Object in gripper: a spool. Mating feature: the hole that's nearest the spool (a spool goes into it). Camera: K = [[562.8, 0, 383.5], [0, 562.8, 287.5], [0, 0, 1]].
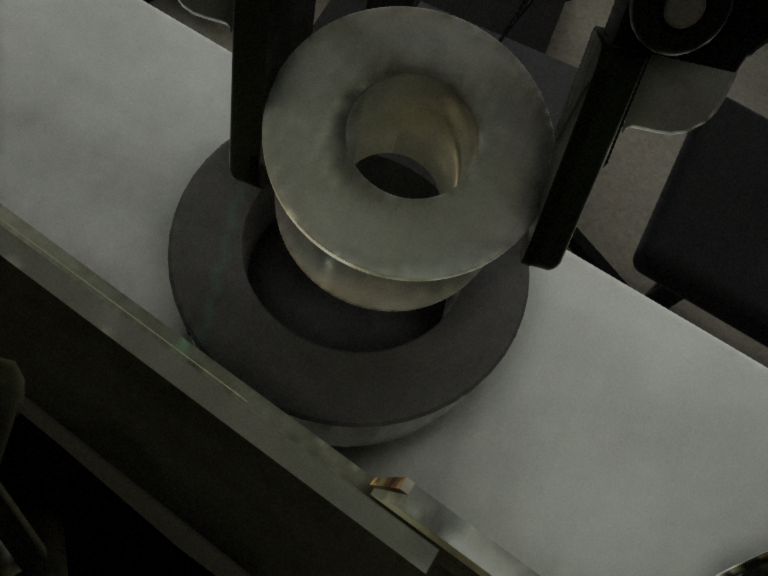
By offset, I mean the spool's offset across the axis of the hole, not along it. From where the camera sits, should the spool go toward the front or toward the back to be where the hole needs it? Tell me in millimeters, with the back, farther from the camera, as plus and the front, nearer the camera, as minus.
-9 mm
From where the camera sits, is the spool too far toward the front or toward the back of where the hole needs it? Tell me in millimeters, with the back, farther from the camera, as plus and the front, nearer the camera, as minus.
+9 mm
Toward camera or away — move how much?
9 mm toward the camera.
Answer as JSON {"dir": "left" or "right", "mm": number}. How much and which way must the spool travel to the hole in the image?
{"dir": "left", "mm": 5}
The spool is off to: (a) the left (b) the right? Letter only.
b
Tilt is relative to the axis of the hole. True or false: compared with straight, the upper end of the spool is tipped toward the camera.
True
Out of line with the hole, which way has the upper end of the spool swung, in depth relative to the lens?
Toward the lens
